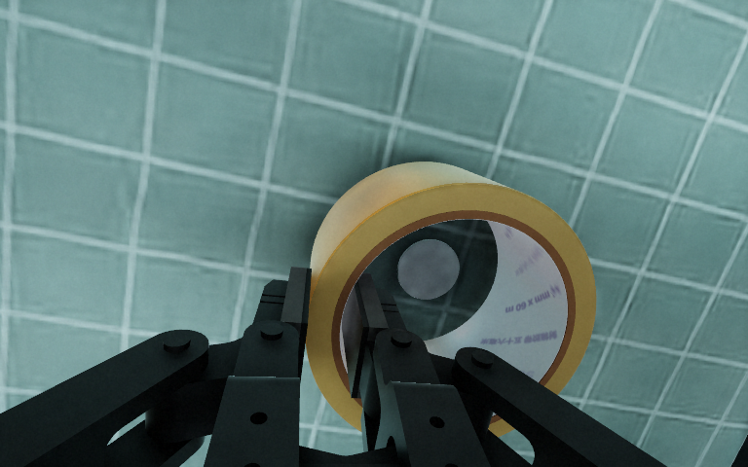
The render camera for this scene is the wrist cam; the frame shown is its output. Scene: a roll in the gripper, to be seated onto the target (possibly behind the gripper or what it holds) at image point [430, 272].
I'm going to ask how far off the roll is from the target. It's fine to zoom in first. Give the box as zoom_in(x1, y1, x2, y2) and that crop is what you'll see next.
zoom_in(230, 150, 510, 430)
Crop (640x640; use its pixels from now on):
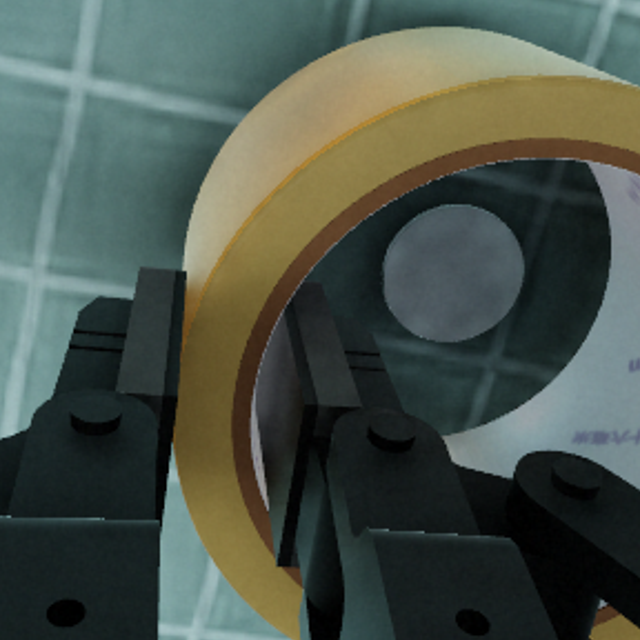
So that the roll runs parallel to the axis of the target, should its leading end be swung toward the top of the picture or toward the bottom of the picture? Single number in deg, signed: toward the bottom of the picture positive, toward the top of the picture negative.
0
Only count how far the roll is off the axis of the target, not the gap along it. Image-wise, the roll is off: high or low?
High
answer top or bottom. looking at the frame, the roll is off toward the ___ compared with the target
top
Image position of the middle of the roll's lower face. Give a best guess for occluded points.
[429, 271]
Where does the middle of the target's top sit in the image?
[457, 279]
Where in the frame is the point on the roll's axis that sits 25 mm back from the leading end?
[463, 326]
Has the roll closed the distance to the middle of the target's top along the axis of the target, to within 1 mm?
Yes
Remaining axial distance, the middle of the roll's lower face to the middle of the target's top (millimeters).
0 mm
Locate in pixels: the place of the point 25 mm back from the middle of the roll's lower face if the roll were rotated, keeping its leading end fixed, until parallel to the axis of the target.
[463, 325]
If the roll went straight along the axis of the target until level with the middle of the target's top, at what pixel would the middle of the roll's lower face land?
[428, 270]
